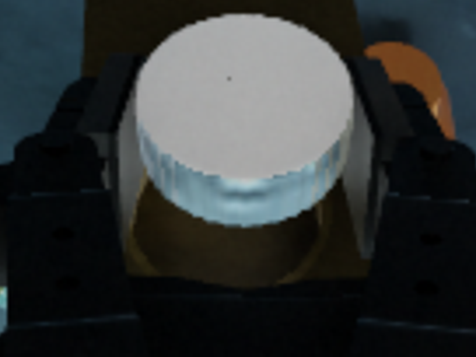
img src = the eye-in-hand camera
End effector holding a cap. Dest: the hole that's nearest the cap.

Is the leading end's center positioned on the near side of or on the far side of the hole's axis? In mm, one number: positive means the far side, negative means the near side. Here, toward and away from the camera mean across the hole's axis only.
4.2

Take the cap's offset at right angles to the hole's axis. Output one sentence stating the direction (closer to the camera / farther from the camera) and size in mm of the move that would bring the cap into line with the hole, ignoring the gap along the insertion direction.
Move it 4.2 mm closer to the camera.

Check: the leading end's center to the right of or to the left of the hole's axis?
Right

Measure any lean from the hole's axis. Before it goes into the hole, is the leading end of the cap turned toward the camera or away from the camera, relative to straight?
toward

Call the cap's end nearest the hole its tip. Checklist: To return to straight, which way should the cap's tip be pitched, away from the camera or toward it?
The tip should be pitched 7° away from the camera.

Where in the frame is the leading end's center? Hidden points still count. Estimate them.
(244, 137)

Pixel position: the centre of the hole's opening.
(225, 205)

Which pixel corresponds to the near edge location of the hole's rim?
(224, 295)

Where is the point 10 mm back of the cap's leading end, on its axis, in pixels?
(244, 103)

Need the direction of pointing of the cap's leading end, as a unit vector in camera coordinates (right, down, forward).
[0.01, 0.74, 0.67]

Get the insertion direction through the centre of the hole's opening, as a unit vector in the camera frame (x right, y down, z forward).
[0.01, 0.66, 0.75]

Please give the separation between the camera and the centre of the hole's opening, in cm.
17.2 cm

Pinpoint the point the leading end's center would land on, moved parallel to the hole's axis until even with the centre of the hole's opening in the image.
(242, 187)

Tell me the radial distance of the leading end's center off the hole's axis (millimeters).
5.5 mm
